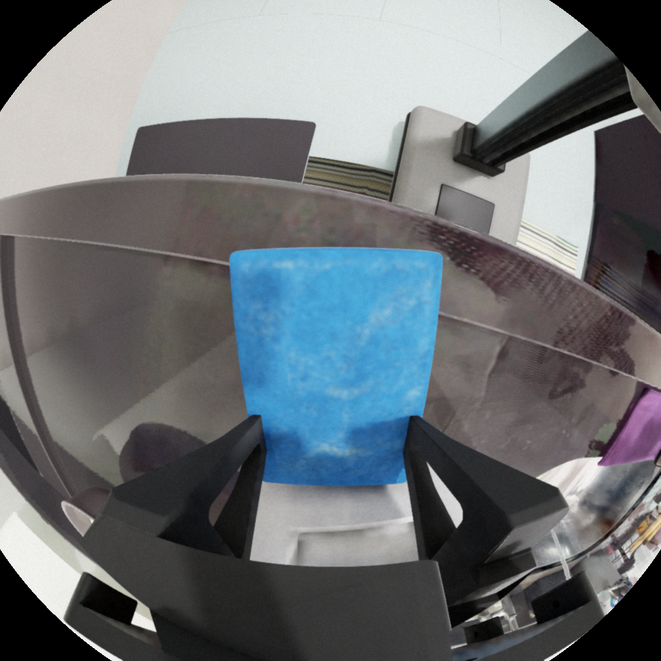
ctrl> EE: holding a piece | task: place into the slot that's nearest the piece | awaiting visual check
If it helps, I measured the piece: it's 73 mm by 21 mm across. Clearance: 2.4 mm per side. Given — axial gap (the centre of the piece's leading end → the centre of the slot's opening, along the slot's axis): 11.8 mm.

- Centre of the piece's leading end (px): [334, 472]
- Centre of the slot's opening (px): [361, 547]
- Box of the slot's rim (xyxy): [285, 510, 445, 571]
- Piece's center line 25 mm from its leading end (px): [334, 437]
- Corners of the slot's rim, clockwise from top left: [287, 527], [437, 510], [445, 558], [285, 571]
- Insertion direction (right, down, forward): [0.27, 0.76, 0.59]
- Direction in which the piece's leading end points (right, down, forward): [0.00, 0.95, 0.32]
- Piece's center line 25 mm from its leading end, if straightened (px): [319, 452]
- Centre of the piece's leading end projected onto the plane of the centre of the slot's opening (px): [340, 480]
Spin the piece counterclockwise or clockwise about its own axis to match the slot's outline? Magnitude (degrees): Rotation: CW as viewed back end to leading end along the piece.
1° clockwise
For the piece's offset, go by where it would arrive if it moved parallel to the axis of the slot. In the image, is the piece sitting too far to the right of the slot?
No
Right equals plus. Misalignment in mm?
-9.7 mm
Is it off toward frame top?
Yes
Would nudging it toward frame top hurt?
Yes
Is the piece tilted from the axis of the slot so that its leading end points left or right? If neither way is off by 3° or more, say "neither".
Left
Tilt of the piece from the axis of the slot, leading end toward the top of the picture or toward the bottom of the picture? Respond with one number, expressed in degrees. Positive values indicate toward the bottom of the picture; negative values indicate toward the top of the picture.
19
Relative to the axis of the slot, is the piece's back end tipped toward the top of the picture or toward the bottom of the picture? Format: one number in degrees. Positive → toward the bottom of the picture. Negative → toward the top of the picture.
-19
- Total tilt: 25°
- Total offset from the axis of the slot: 40.7 mm
